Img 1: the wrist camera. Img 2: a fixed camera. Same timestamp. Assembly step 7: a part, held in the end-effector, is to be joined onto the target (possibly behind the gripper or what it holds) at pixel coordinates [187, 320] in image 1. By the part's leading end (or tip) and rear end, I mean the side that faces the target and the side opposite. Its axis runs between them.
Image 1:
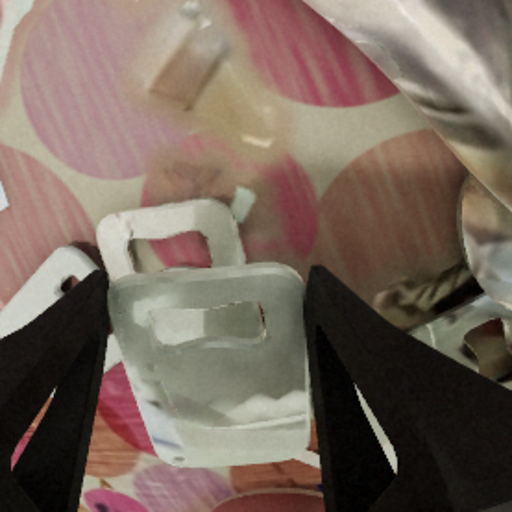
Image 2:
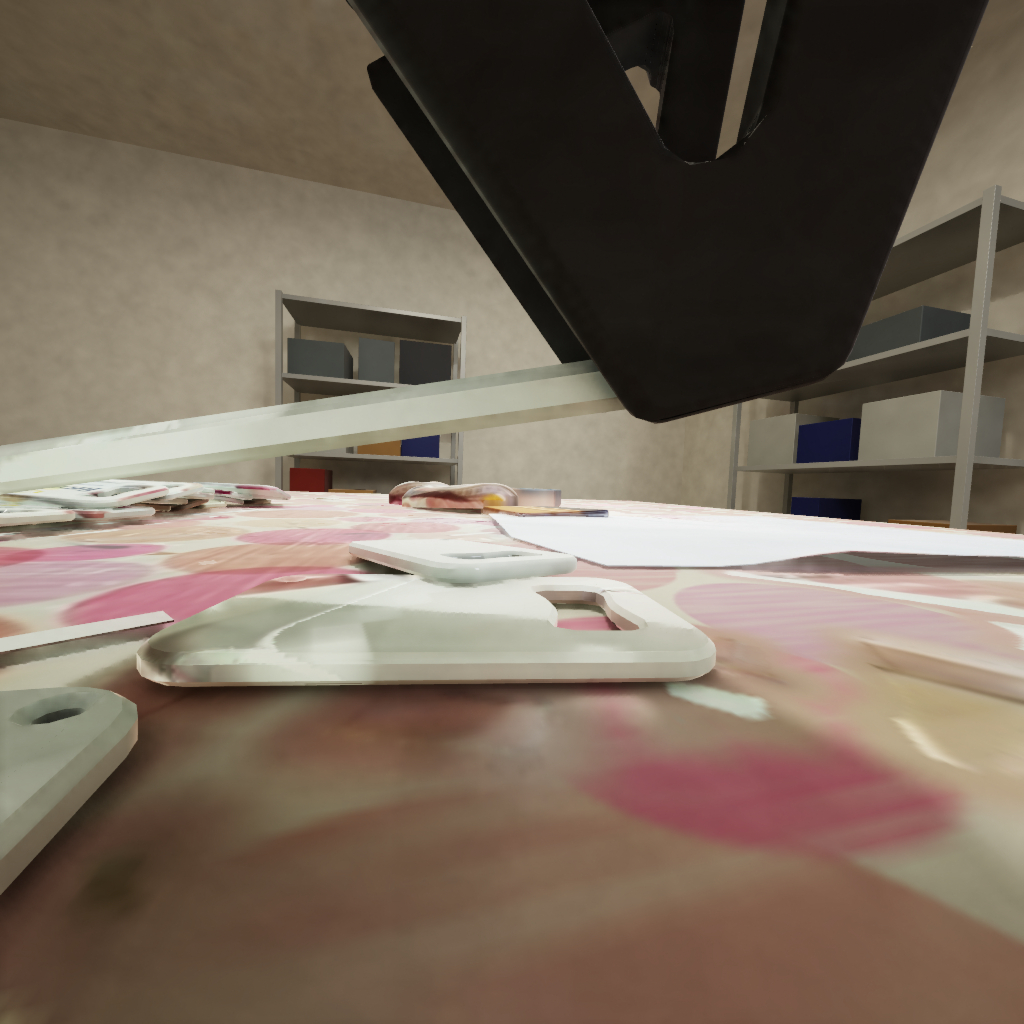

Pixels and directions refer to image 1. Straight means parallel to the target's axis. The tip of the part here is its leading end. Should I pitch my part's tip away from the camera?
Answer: Yes.
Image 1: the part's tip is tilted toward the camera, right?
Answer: yes
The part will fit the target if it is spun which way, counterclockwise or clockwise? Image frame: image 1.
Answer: counterclockwise
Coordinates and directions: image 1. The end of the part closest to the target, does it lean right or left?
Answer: It leans left.
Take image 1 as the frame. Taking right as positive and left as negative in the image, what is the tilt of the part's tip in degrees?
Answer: -13°
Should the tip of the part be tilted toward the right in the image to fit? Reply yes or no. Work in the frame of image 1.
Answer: yes
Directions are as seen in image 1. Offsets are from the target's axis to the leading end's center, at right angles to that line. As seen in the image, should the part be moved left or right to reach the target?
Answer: Left
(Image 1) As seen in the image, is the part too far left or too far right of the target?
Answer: Too far right
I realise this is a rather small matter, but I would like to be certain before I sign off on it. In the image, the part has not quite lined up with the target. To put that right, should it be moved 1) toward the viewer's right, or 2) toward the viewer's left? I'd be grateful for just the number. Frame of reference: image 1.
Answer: 2
